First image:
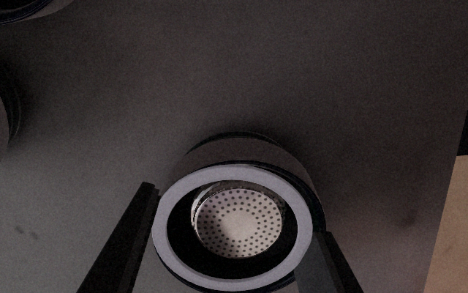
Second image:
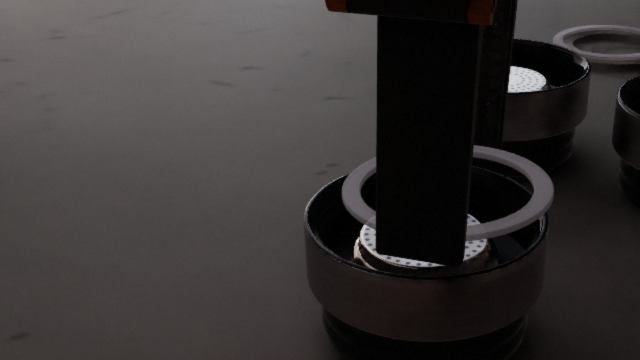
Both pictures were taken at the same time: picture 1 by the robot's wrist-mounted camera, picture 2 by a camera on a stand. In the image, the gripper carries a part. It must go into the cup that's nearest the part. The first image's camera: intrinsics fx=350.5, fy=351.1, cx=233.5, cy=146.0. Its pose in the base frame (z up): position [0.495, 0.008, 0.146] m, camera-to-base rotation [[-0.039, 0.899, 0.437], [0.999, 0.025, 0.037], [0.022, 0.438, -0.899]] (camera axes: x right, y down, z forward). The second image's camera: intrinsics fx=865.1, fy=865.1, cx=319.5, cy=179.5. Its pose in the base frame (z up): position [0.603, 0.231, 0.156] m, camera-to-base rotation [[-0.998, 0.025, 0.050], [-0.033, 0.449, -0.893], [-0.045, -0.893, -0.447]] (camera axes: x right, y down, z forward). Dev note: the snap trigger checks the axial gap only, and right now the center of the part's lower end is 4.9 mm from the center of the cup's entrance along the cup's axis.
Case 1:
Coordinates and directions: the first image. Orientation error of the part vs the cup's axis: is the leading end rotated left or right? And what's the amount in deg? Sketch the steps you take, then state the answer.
Leading end at [232, 232]
10 mm back along its center line: [232, 252]
If it were straight, that would be at [232, 251]
The difference has a component of 0.6 px left
At about 2.9 px/mm, that's 0.6 / 2.9 = 0.2 mm
Its back end leans asin(0.2 / 10) = 1° that way, so its leading end points right
Answer: 1 degree right
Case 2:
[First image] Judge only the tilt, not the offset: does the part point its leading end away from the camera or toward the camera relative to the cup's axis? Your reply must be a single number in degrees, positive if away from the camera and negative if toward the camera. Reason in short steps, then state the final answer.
If it were straight, the part would be seen about 40° from end-on
It's seen about 41° from end-on
Its back end leans 41 - 40 = 1° away from the camera, so its leading end points toward the camera
Answer: -1
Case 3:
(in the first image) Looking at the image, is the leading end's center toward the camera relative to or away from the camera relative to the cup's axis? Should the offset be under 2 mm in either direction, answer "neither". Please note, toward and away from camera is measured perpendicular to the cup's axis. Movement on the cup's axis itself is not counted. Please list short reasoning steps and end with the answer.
The first image: leading end at [232, 232], cup at [239, 236]
The second image: leading end at [445, 191], cup at [424, 212]
Let g be the gap along the axis, d the offset away from the first image's camera, and s the offset to the right in the first image
s ≈ -2.6 mm
In the first image it looks -1.7 mm out along the axis: 0.65 g + 0.76 d + 0.01 s = -1.7
In the second image it looks 6.1 mm out along the axis: 0.88 g - 0.07 d - 0.48 s = 6.1
Solving: g = 5.0 mm, d = -6.5 mm
Answer: toward
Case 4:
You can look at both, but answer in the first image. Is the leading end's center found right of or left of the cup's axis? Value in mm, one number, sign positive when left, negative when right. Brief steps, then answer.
Leading end at [232, 232], cup at [239, 236]
Gap along the axis ≈ 4.9 mm
Pushed straight in, it lands at [232, 223]
Its miss has a component of 6.8 px left
Scale that way ≈ 2.58 px/mm
Offset = 6.8 / 2.58 = 2.6 mm
Answer: 2.6
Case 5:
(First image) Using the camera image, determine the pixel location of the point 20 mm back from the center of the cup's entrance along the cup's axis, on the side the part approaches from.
[241, 276]
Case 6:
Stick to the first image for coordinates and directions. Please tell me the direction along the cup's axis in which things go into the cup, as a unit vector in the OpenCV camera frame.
[-0.02, -0.44, 0.90]
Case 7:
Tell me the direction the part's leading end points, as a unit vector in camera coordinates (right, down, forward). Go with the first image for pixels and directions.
[0.00, -0.46, 0.89]
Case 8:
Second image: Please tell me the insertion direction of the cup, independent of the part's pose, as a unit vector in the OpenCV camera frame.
[0.04, 0.89, 0.45]
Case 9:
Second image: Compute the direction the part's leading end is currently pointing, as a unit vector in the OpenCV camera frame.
[0.07, 0.90, 0.43]
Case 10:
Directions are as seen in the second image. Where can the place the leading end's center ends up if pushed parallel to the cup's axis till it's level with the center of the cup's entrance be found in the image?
[445, 206]
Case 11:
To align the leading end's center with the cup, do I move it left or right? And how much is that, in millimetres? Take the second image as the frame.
5.9 mm left
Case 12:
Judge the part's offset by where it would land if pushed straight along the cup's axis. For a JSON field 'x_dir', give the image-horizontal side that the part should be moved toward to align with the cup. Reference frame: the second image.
left
